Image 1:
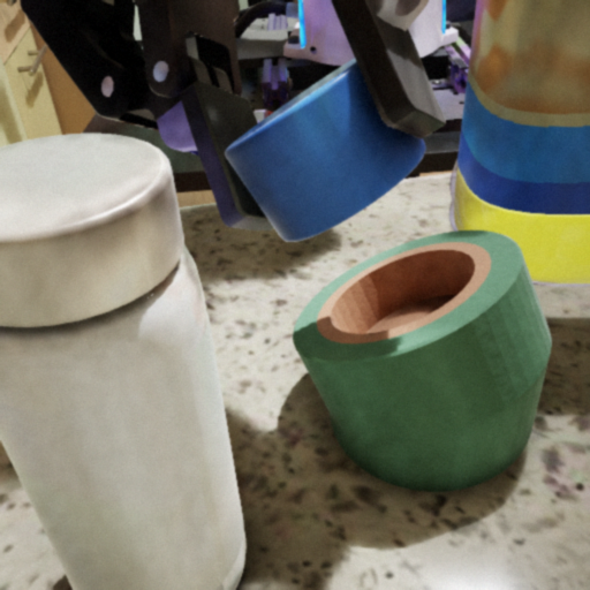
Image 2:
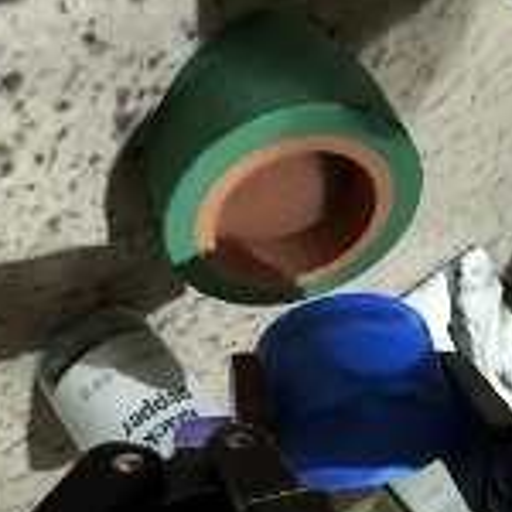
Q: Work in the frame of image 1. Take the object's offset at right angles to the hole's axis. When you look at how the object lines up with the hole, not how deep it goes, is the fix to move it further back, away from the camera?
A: Yes
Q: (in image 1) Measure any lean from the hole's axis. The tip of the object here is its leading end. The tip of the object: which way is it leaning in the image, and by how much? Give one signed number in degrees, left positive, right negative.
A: -8°
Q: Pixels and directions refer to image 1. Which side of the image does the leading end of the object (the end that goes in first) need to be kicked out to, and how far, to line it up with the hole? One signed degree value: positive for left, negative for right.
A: 8°
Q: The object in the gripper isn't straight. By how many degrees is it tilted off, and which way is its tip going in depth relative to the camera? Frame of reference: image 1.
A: 2°, tip toward the camera
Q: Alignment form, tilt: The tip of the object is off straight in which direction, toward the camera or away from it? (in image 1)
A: The tip is off straight by 2° toward the camera.
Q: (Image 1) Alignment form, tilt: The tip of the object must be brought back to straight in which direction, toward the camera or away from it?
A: The tip must be brought back 2° away from the camera.
